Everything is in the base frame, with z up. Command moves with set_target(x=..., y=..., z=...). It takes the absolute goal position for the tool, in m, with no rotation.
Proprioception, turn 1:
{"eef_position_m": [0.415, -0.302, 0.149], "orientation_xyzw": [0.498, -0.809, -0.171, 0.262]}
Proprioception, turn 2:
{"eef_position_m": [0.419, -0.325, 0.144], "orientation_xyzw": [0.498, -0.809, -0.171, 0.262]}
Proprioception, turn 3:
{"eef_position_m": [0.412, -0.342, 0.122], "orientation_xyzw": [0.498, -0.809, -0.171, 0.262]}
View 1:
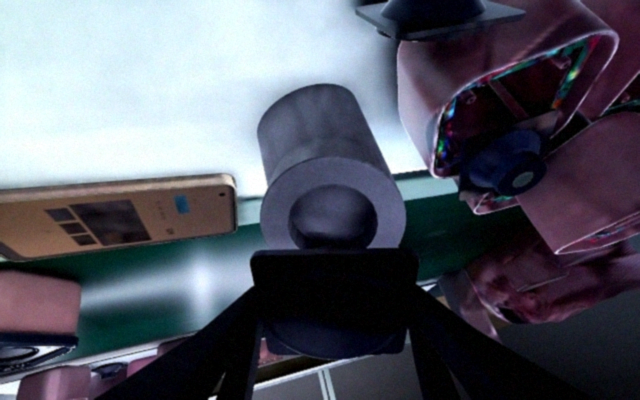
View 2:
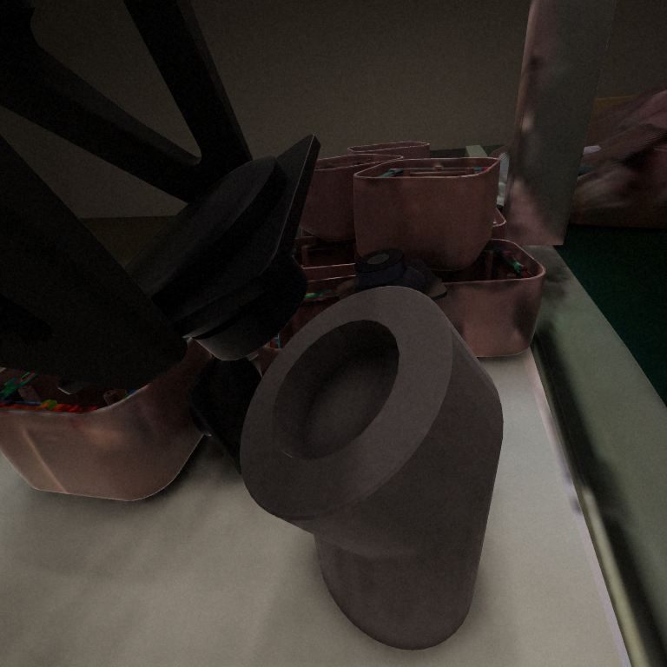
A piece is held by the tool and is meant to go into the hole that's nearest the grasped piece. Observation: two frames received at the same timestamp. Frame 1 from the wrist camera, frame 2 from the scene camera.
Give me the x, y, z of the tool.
[0.412, -0.342, 0.122]
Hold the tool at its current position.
set_target(x=0.412, y=-0.342, z=0.122)
